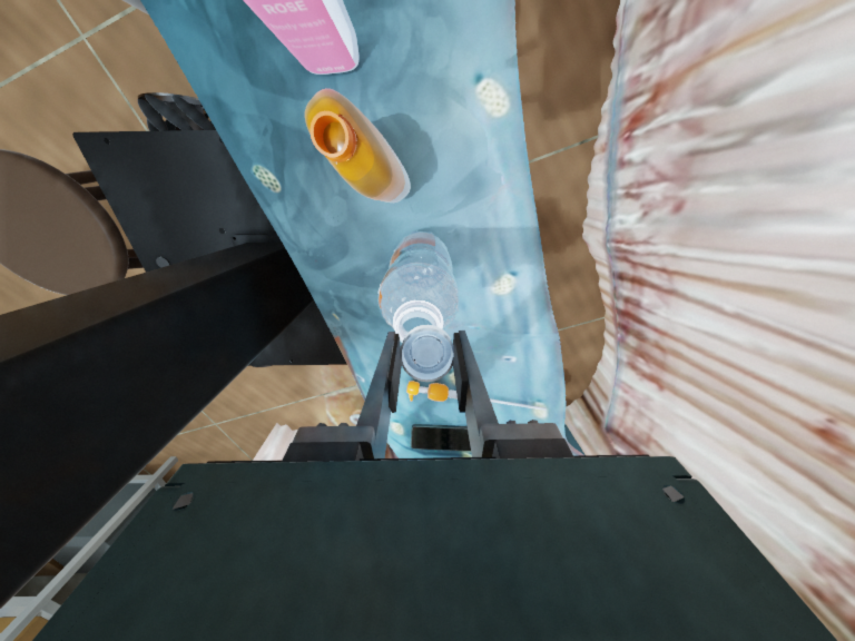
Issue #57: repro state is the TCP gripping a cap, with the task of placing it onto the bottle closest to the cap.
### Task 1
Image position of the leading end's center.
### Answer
(427, 350)
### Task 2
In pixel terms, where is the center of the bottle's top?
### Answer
(417, 332)
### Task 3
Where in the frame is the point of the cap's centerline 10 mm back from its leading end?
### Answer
(427, 354)
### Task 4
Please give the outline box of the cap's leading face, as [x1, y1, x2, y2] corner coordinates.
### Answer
[401, 324, 453, 374]
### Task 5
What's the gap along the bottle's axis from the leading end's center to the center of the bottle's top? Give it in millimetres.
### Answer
23.4 mm
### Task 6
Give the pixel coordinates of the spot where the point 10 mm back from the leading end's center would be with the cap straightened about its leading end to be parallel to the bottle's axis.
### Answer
(427, 358)
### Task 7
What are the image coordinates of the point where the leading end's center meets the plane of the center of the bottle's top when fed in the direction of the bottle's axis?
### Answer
(427, 332)
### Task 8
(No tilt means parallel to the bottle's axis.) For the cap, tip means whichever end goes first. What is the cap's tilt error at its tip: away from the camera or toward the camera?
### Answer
The tip is off by 18° away from the camera.
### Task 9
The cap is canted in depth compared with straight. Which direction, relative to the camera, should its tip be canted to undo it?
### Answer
Toward the camera
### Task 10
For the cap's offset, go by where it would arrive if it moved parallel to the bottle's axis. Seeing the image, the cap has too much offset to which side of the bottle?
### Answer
The right
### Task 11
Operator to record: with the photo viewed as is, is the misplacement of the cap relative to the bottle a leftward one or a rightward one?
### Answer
Rightward
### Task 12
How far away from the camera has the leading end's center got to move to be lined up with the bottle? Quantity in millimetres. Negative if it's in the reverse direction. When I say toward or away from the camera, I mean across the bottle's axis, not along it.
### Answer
+0.6
